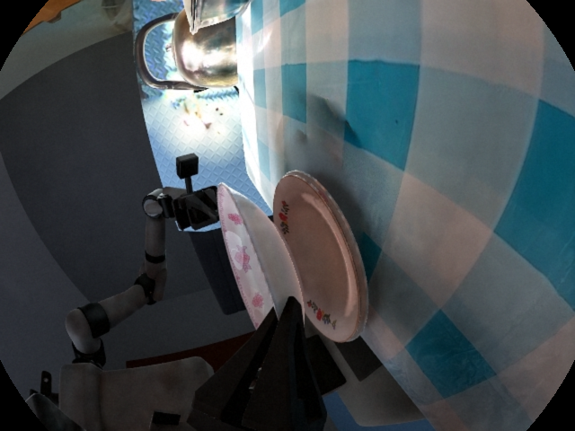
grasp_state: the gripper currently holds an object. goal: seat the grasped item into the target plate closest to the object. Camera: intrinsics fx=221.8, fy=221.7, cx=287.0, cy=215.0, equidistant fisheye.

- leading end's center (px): (278, 269)
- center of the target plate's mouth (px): (305, 261)
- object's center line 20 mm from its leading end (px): (258, 276)
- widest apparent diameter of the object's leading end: 106 px
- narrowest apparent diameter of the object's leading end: 31 px
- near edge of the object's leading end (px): (296, 263)
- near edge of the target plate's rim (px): (344, 246)
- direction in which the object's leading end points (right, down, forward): [0.89, -0.25, 0.38]
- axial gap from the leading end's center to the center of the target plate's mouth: 28 mm
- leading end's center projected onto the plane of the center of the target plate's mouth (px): (305, 260)
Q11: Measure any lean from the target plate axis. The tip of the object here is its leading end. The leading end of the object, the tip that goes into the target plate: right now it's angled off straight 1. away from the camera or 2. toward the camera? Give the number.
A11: 1
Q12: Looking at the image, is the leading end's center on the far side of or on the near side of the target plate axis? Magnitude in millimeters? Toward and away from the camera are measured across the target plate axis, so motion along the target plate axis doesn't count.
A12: Can't tell exactly from this view: somewhere between 4 mm to the near side and 8 mm to the far side. I'd look again from closer, or from another side.
